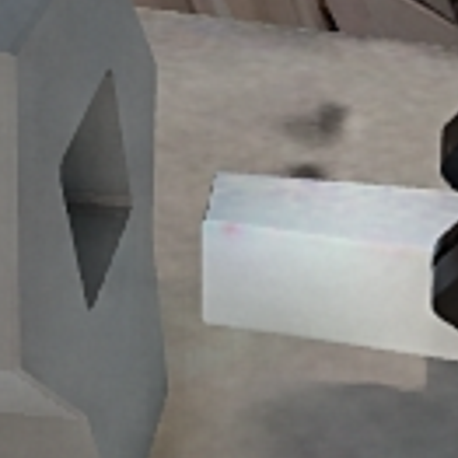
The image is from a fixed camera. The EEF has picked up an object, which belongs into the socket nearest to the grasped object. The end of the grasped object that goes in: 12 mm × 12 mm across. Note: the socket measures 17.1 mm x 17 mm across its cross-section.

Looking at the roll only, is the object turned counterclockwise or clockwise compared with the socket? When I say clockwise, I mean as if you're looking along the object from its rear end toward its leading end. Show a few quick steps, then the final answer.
Across its leading end, its midline runs from (203, 190) to (204, 297)
Matched to the socket, that would run from (201, 196) to (206, 291)
So it's rolled about 10° clockwise
Answer: Clockwise
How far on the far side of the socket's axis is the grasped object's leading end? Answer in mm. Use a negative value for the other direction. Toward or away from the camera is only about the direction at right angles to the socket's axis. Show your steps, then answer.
Leading end at (203, 246), socket at (100, 190)
Gap along the axis ≈ 9.5 mm
Pushed straight in, it lands at (108, 237)
Its miss has a component of 11.3 px away from the camera
Scale that way ≈ 3.06 px/mm
Offset = 11.3 / 3.06 = 3.7 mm
Answer: 3.7
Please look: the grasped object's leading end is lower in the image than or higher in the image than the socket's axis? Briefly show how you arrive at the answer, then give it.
Leading end at (203, 246), socket at (100, 190)
Gap along the axis ≈ 9.5 mm
Pushed straight in, it lands at (108, 237)
Its miss has a component of 46.8 px down in the image
Scale that way ≈ 10.43 px/mm
Offset = 46.8 / 10.43 = 4.5 mm
Answer: Lower
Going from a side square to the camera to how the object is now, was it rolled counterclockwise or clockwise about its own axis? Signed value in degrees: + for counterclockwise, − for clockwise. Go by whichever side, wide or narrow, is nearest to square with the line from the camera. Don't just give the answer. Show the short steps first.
Across its leading end, its midline runs from (203, 190) to (204, 297)
Square to the camera, that would run from (209, 184) to (198, 306)
So it's rolled about 30° counterclockwise
Answer: 30
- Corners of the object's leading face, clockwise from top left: (214, 167), (213, 271), (193, 326), (192, 216)
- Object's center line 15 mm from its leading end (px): (355, 262)
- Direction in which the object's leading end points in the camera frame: [-0.99, -0.11, 0.00]
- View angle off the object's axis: 80°
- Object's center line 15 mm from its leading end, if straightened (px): (355, 259)
